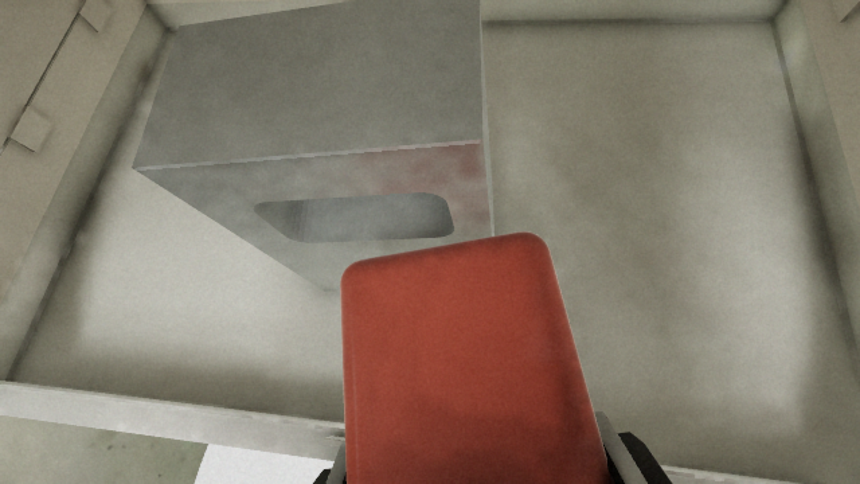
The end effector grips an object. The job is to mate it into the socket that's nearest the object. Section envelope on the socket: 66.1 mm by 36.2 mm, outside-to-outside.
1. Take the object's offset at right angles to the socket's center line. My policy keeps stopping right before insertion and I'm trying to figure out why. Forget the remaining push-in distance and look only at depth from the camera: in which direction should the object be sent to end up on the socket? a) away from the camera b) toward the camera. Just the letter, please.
a
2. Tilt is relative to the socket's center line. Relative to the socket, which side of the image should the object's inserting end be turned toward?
Right
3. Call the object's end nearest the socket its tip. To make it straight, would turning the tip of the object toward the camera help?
Yes
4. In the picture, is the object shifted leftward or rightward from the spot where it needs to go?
It's shifted rightward.
